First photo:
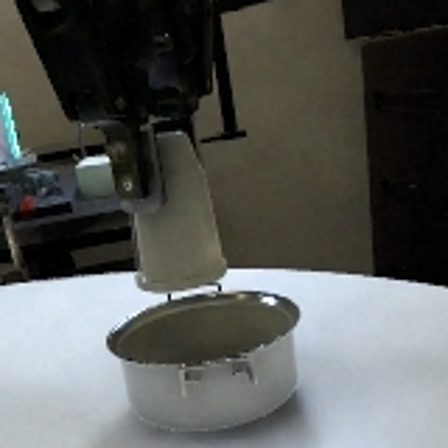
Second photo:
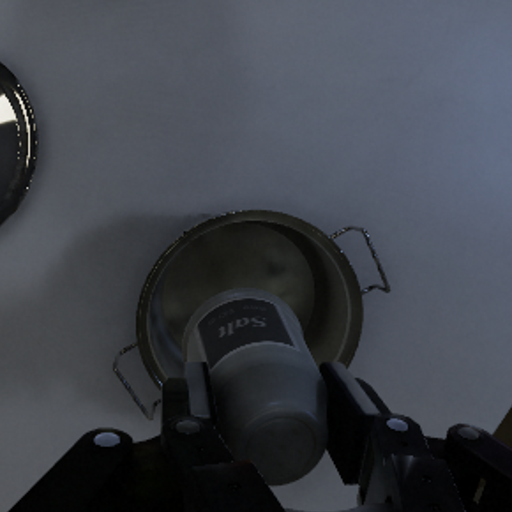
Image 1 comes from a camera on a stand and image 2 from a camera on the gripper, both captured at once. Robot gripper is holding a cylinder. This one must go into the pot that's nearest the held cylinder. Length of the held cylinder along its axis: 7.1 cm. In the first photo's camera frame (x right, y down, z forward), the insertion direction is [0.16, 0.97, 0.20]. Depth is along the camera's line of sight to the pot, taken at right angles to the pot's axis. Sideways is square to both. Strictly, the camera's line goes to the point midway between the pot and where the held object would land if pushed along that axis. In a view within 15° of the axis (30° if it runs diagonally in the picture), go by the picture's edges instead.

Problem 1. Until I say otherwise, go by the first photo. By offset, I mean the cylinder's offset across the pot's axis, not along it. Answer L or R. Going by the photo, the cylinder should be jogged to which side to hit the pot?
R
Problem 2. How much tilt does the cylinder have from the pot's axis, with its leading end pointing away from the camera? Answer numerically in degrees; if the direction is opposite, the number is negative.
0
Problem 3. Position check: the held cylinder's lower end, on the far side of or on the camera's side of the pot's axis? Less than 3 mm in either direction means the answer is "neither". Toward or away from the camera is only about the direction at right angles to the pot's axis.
camera's side
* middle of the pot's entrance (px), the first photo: [203, 323]
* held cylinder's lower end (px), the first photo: [182, 278]
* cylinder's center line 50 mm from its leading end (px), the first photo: [165, 179]
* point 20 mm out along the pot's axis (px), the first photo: [196, 286]
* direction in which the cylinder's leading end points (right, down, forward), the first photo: [0.16, 0.97, 0.21]
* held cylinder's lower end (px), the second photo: [242, 345]
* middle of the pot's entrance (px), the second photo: [253, 326]
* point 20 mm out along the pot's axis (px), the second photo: [261, 344]
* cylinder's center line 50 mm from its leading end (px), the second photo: [265, 409]
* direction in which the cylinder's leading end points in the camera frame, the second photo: [0.00, -0.39, 0.92]
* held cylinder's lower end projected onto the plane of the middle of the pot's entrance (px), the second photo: [232, 320]
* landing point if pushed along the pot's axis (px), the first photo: [190, 329]
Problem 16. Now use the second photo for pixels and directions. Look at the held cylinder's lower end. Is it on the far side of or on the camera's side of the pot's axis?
camera's side
